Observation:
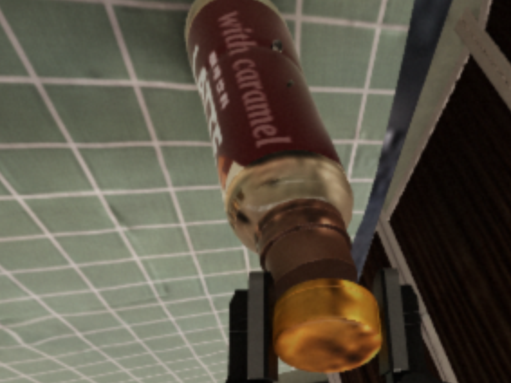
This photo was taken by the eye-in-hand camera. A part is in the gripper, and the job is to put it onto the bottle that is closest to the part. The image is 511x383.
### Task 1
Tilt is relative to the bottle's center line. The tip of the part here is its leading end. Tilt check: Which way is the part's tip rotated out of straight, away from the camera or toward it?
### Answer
The tip is rotated 11.2° away from the camera.
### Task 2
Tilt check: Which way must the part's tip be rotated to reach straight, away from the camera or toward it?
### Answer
The tip must be rotated 11.2° toward the camera.
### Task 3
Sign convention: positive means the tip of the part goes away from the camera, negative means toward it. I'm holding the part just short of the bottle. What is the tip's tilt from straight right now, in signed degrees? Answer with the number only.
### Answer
11.2
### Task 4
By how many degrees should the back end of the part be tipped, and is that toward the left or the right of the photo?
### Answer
11.2°, toward the right.
